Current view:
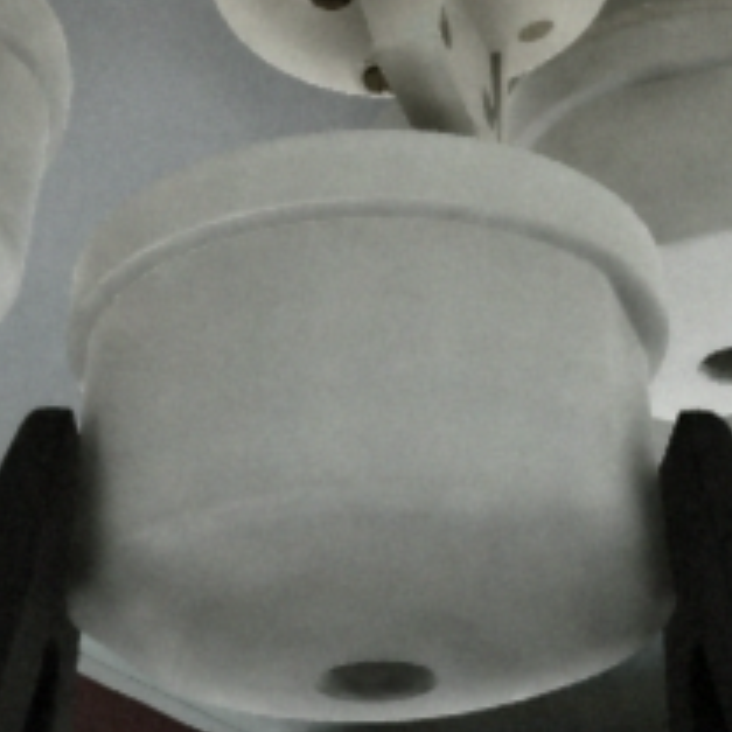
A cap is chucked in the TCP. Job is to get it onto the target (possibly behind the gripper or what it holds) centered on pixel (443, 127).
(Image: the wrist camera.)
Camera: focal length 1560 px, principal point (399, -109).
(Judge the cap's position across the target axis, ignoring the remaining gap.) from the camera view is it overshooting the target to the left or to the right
to the left

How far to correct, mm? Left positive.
-7 mm

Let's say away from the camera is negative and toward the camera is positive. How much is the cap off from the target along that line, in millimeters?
+1 mm

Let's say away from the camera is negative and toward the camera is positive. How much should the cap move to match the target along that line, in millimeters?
-1 mm
